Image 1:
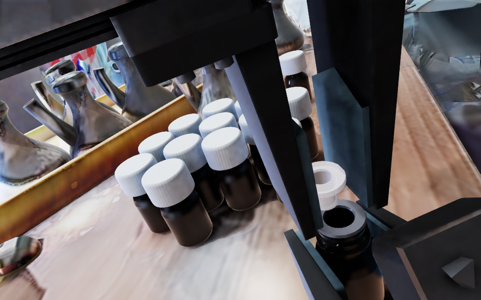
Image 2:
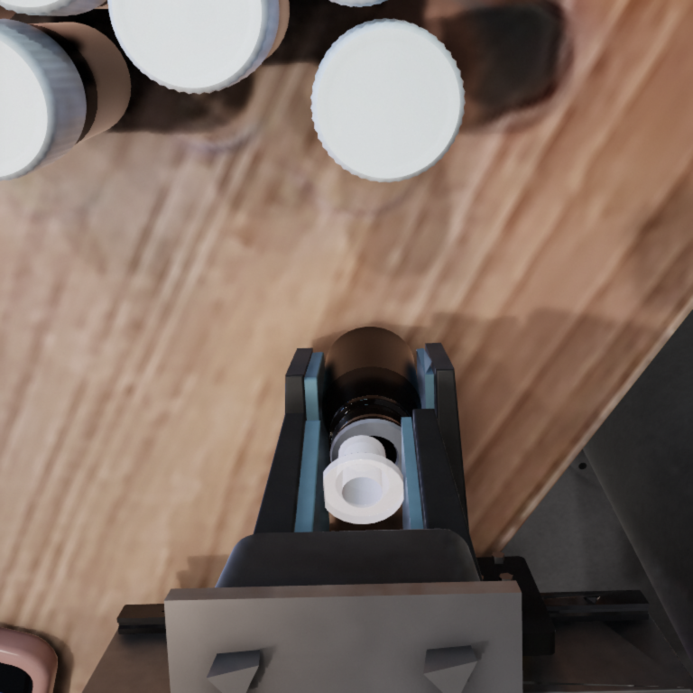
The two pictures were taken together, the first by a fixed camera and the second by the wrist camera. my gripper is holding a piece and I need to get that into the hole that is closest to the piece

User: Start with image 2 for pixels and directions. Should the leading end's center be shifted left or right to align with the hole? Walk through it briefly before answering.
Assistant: Leading end at [361, 453], hole at [372, 457]
Gap along the axis ≈ 5.3 mm
Pushed straight in, it lands at [361, 440]
Its miss has a component of 10.7 px left
Scale that way ≈ 4.52 px/mm
Offset = 10.7 / 4.52 = 2.4 mm
Answer: Right
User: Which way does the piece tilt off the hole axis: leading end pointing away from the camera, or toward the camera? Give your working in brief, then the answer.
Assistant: If it were straight, the piece would be seen about 34° from end-on
It's seen about 39° from end-on
Its back end leans 39 - 34 = 5° away from the camera, so its leading end points toward the camera
Answer: Toward
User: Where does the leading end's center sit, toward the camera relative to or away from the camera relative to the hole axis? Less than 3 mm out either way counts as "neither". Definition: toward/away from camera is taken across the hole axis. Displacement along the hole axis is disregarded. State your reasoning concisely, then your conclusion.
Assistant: Image 2: leading end at [361, 453], hole at [372, 457]
Image 1: leading end at [324, 200], hole at [338, 216]
Let g be the gap along the axis, d the offset away from image 2's camera, and s the offset to the right in image 2
s ≈ -2.4 mm
In image 2 it looks -1.0 mm out along the axis: 0.56 g + 0.83 d + 0.01 s = -1.0
In image 1 it looks 6.3 mm out along the axis: 0.71 g - 0.65 d + 0.25 s = 6.3
Solving: g = 5.3 mm, d = -4.8 mm
Answer: Toward
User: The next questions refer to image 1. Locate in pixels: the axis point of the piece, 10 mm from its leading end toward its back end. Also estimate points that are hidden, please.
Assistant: [321, 181]
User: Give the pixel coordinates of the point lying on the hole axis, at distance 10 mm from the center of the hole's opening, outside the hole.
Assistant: [334, 195]
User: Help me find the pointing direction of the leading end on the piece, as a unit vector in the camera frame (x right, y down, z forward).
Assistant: [0.28, 0.79, 0.55]
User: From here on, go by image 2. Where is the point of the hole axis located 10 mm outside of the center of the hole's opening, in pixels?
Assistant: [373, 484]
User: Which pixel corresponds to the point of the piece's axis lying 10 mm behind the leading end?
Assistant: [362, 485]
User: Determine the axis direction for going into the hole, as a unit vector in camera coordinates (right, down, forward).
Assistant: [0.01, -0.42, 0.91]
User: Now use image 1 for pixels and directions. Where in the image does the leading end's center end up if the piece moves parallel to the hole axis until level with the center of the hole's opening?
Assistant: [327, 211]
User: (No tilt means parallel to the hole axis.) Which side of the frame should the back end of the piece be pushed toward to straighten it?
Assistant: Left
